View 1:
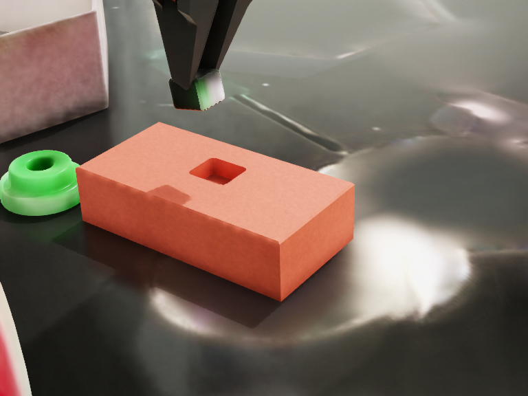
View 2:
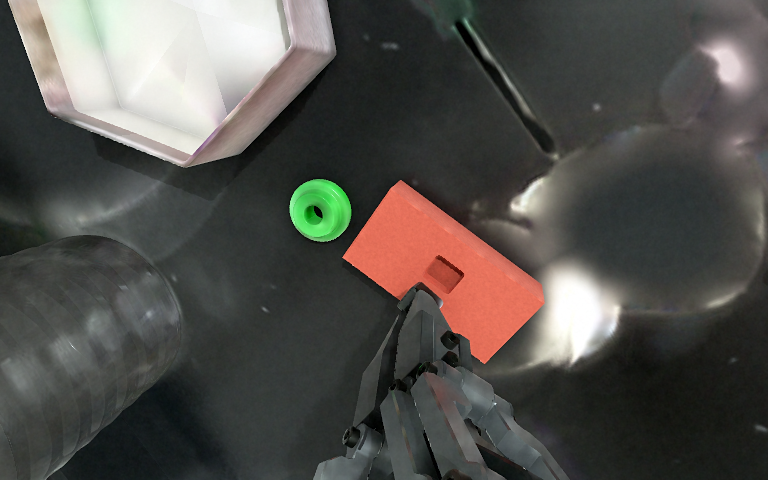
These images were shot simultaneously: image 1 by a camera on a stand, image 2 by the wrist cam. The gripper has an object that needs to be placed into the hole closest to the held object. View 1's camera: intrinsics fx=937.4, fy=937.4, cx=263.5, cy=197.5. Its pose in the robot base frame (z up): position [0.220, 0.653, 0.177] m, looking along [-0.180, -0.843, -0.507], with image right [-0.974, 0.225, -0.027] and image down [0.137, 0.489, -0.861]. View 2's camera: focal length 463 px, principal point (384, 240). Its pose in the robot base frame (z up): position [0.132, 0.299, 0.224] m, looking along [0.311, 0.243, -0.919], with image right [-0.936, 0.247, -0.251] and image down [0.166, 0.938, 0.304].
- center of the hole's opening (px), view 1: (217, 170)
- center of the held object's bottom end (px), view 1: (200, 105)
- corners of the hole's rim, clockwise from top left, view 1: (186, 173), (212, 156), (248, 168), (223, 185)
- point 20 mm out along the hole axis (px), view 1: (214, 118)
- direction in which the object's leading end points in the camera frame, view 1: [0.18, 0.90, 0.39]
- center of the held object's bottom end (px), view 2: (424, 300)
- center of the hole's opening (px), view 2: (443, 274)
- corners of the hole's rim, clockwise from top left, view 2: (438, 253), (466, 274), (447, 295), (420, 275)
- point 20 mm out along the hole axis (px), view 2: (436, 292)
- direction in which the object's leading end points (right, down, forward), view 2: [0.40, -0.17, 0.90]
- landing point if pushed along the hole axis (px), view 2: (434, 277)
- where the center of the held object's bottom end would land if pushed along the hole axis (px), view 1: (204, 173)
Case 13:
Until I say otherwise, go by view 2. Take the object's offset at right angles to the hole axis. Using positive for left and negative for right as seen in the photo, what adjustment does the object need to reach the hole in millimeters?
-4 mm
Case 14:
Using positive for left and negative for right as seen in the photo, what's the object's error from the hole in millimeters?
+4 mm
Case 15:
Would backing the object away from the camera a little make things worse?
Yes
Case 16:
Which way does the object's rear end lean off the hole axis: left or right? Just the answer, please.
left
